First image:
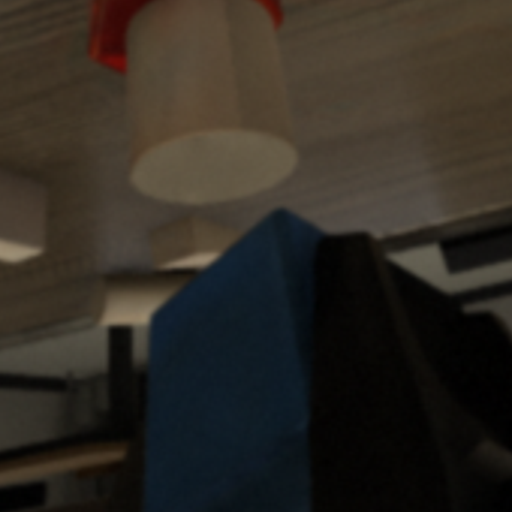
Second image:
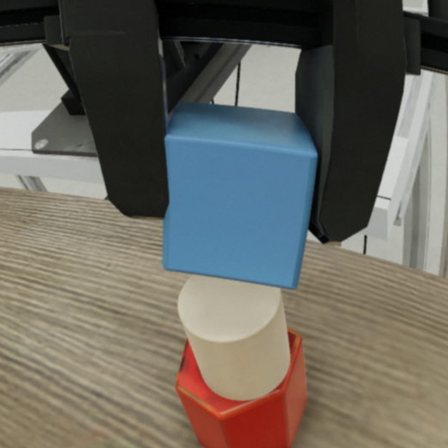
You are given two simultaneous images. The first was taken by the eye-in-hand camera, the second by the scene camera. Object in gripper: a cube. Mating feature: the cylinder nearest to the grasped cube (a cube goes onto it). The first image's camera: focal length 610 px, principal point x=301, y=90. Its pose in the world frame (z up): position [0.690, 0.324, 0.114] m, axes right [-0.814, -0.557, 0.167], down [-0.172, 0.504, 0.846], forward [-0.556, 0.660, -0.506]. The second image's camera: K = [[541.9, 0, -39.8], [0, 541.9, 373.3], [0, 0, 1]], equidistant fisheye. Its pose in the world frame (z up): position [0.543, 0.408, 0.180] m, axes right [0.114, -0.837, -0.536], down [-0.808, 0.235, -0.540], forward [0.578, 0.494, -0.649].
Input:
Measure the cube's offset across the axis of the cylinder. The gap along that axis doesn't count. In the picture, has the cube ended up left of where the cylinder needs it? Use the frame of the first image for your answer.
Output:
No
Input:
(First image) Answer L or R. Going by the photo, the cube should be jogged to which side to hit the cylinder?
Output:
L
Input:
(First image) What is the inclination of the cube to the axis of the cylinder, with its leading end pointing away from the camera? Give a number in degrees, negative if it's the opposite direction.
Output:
24
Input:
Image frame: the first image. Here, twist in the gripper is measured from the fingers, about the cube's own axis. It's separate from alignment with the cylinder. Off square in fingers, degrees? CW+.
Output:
+6°
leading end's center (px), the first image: x=279, y=294
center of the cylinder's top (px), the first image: x=216, y=172
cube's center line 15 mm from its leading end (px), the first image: x=294, y=386
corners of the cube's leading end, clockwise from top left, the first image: x=145, y=314, x=278, y=200, x=404, y=275, x=278, y=367
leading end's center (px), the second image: x=232, y=249
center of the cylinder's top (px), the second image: x=228, y=296
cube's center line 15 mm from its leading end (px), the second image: x=237, y=187
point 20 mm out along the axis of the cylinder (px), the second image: x=211, y=242
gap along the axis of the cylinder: 22.0 mm
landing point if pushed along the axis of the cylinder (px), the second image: x=248, y=310
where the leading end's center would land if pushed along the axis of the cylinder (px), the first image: x=260, y=166
